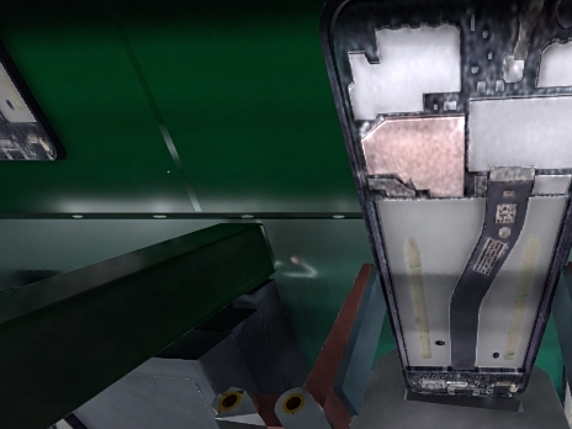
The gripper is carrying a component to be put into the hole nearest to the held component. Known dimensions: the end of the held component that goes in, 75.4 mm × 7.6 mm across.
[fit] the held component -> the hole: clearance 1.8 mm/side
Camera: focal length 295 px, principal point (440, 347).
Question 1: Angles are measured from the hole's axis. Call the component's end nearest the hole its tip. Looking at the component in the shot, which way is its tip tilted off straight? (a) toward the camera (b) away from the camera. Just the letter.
b
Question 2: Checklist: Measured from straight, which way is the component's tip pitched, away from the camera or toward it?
The tip is pitched 16° away from the camera.
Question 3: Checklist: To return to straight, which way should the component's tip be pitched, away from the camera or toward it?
The tip should be pitched 16° toward the camera.
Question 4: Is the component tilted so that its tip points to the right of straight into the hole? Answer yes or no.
yes
